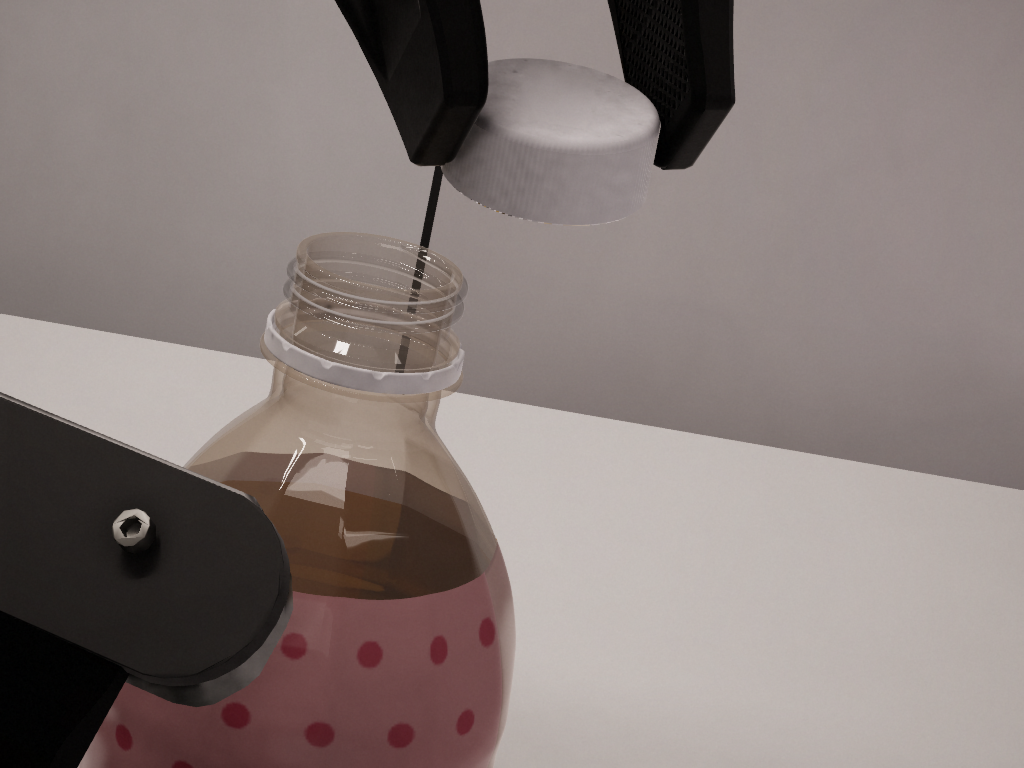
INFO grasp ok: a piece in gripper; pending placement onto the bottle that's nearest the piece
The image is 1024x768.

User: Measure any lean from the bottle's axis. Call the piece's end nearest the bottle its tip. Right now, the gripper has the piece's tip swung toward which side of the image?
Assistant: Right
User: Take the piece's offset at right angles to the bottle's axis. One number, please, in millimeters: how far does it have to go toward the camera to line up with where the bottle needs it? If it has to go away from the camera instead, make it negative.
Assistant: -3.0 mm
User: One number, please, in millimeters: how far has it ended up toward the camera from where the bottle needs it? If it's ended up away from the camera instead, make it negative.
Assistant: +3.0 mm
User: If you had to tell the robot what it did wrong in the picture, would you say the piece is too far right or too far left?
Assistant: I'd say it's too far right.
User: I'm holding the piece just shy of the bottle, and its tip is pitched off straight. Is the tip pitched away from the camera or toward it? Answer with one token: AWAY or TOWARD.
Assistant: AWAY
